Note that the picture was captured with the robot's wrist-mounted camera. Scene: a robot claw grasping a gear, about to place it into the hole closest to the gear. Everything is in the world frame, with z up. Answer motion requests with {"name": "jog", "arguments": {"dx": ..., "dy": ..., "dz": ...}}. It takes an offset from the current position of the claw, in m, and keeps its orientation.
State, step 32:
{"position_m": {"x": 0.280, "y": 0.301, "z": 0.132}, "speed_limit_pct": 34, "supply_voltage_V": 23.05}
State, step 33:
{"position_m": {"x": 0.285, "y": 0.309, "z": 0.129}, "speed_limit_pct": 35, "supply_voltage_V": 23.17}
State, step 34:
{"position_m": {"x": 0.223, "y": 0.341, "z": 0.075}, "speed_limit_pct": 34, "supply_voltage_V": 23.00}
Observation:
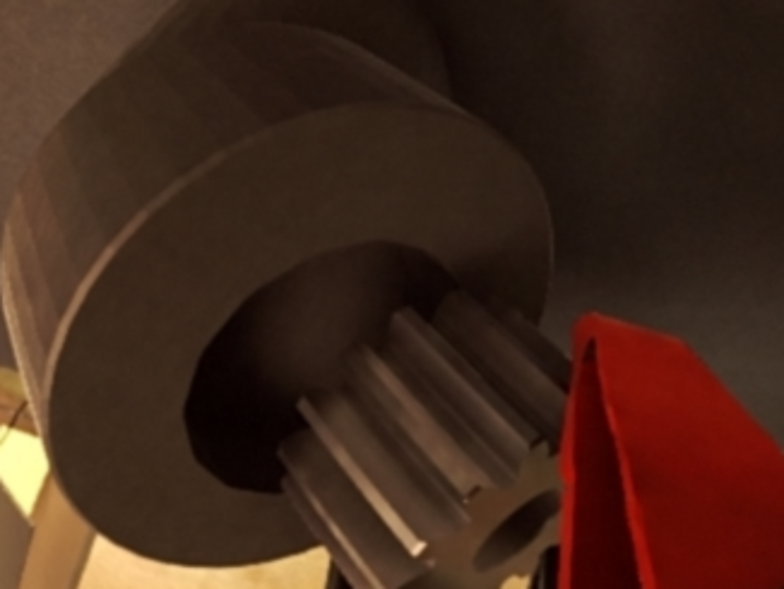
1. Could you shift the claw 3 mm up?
{"name": "jog", "arguments": {"dx": 0.000, "dy": 0.000, "dz": 0.003}}

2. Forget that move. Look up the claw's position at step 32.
{"x": 0.280, "y": 0.301, "z": 0.132}
